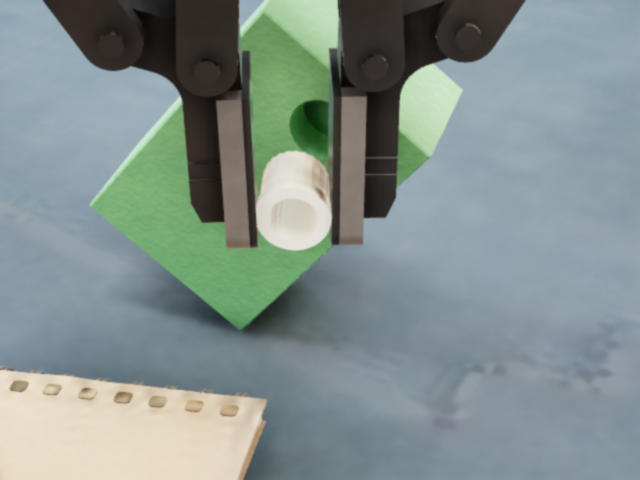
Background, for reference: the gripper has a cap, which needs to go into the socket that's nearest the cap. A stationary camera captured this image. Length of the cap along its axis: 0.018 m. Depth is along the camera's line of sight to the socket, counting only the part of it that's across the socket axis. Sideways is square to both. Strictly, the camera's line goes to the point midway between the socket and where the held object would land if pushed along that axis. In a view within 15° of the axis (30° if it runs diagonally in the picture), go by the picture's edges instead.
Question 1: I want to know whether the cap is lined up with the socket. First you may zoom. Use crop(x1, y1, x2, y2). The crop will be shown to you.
crop(180, 20, 400, 240)
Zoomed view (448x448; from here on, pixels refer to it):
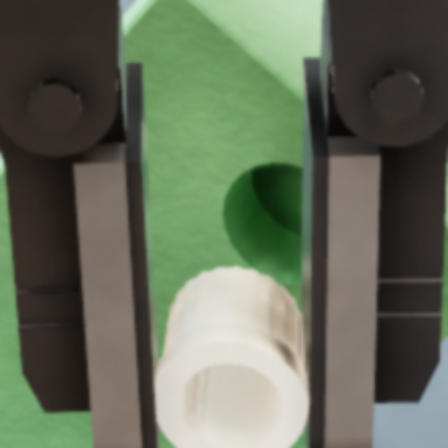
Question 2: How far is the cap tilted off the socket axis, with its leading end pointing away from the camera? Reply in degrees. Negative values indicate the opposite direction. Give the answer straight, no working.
7
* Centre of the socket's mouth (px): [289, 224]
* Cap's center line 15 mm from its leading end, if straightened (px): [191, 387]
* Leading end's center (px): [235, 315]
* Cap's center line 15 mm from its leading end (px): [229, 391]
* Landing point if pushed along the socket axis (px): [310, 192]
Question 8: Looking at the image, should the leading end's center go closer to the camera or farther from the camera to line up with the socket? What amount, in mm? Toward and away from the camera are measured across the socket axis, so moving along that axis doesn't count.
Farther, 5.4 mm
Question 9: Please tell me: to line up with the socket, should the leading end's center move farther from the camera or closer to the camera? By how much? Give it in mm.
Farther, 5.4 mm
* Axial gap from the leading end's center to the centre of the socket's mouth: 28.1 mm
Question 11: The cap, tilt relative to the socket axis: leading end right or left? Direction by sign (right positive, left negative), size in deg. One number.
-14
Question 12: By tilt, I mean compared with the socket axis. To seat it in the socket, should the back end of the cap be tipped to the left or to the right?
left
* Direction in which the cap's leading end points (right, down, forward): [0.03, -0.56, 0.83]
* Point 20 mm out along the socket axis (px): [236, 311]
